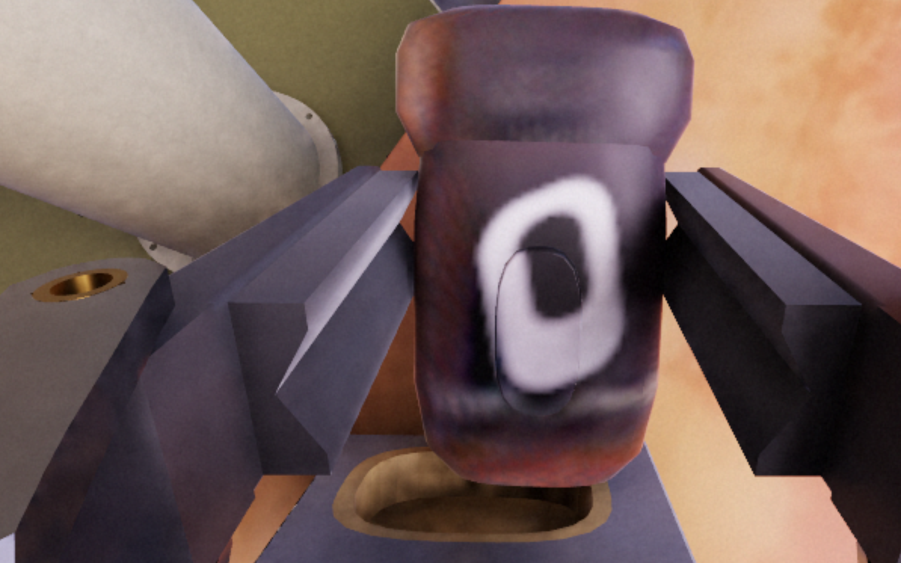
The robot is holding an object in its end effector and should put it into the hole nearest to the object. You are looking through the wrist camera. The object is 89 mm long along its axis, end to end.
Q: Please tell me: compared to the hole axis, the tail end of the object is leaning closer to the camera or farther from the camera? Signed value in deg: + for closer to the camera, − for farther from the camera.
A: 1

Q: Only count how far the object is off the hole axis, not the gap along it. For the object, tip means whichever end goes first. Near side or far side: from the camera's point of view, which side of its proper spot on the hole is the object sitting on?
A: Far side

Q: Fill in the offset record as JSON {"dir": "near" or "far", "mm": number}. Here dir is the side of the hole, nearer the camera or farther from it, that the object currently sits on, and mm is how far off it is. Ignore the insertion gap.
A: {"dir": "far", "mm": 6.0}

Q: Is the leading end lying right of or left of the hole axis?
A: right

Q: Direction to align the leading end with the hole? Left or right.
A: left

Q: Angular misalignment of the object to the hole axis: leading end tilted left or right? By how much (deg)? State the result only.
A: 0°

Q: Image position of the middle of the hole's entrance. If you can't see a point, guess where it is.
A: [475, 487]

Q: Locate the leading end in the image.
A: [533, 466]

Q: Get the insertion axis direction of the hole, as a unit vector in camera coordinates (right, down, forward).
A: [-0.02, 1.00, 0.08]

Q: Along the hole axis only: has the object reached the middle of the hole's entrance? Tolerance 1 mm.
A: yes

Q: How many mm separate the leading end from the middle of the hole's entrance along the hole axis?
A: 0.4 mm

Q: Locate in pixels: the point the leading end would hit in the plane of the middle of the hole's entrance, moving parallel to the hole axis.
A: [533, 468]

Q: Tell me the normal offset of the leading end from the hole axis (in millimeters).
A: 12.9 mm
